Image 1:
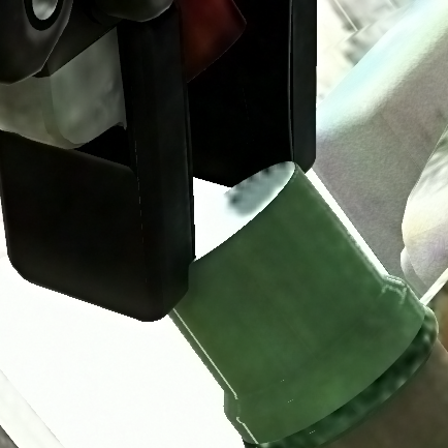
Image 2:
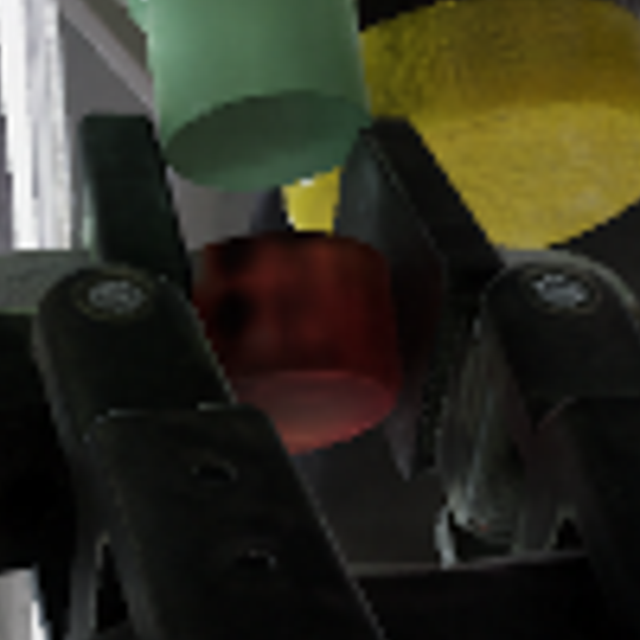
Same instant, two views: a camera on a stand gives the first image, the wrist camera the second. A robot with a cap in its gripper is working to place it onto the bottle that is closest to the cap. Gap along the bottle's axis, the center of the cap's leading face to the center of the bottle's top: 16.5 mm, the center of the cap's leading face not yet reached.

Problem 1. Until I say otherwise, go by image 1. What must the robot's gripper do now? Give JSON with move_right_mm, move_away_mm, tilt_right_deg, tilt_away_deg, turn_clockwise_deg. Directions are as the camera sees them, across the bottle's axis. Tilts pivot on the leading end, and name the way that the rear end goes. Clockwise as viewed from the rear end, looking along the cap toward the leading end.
{"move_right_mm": -3.8, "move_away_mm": -0.4, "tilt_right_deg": -4, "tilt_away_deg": 2, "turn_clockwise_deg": 0}
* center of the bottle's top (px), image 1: x=217, y=220
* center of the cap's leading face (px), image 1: x=157, y=81
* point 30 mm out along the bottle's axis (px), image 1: x=55, y=4
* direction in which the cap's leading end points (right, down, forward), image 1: [0.55, 0.78, 0.29]
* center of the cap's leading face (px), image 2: x=264, y=287
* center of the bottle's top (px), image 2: x=269, y=144
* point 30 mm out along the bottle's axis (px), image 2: x=307, y=427
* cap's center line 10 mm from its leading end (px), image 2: x=275, y=382
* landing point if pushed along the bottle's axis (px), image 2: x=244, y=134
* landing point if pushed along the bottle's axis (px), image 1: x=244, y=198
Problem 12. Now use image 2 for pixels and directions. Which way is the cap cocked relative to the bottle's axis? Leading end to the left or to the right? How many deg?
1° right
